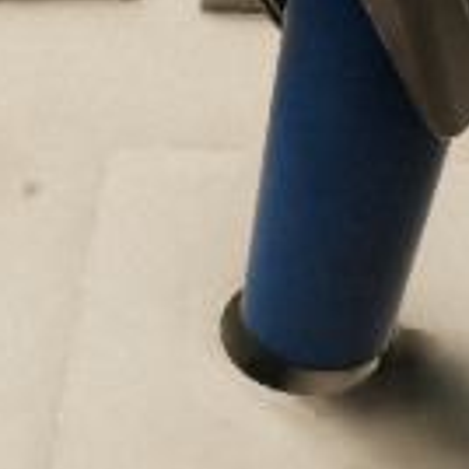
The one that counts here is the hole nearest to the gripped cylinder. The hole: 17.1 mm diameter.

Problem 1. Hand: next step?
Swing the gripped cylinder's back end 3° left and 5° towards the camera, pivoting on its bottom. Shift the gripped cylinder 1.2 mm left and 0.9 mm away from the camera. Then push it straight in.
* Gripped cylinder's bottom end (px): (316, 319)
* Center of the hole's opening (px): (302, 329)
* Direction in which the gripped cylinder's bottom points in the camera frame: [-0.16, 0.67, 0.73]
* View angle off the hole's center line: 42°
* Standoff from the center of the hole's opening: 2.7 mm
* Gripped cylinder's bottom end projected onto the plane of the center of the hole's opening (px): (313, 337)
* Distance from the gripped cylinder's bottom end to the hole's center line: 1.6 mm
